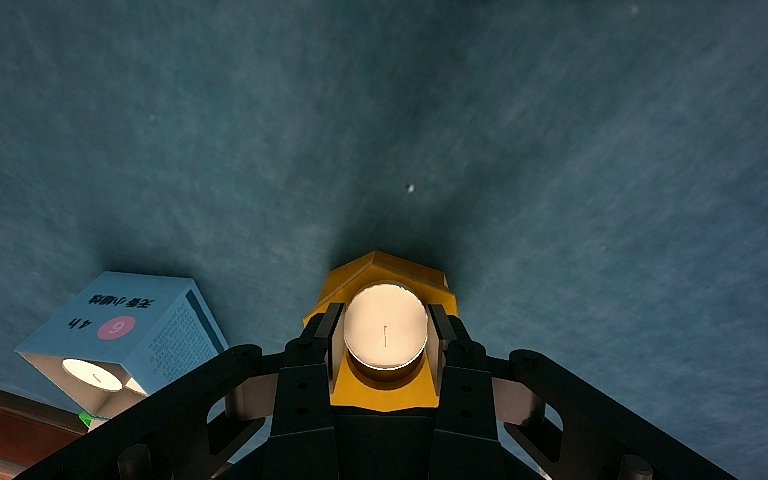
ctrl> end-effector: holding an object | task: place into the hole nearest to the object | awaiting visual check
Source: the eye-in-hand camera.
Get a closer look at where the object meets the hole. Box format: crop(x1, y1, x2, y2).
crop(260, 200, 490, 430)
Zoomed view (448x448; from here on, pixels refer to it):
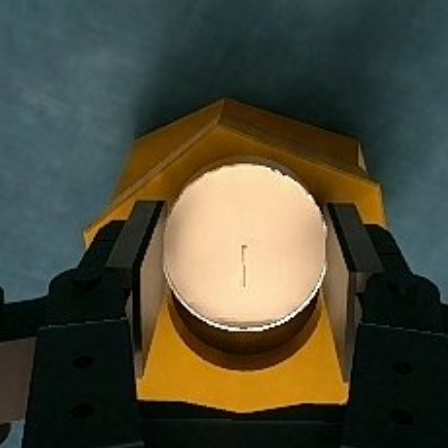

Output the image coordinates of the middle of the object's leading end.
[244, 231]

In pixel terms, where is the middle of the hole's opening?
[245, 293]

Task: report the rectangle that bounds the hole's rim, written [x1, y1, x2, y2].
[166, 215, 324, 371]

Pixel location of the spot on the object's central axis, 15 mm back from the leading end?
[244, 247]

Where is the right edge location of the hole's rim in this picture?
[324, 293]

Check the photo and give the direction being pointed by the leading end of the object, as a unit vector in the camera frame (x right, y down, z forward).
[0.01, -0.02, 1.00]

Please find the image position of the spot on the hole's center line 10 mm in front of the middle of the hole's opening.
[245, 308]

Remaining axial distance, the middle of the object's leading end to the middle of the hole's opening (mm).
4.6 mm

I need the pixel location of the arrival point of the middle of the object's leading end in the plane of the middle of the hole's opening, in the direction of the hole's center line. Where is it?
[244, 226]

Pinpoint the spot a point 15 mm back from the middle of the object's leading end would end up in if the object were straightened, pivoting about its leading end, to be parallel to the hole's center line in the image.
[244, 248]

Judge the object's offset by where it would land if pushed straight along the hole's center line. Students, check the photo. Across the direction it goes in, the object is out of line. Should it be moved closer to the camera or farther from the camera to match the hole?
Farther

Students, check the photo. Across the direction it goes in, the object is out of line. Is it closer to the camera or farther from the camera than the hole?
Closer

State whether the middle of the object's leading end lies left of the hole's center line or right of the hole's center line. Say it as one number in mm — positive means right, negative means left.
0.0

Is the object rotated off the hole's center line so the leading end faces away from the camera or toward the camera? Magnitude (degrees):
Away, 0.8 degrees

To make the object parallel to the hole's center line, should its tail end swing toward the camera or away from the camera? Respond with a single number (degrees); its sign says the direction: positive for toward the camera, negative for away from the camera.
-0.8
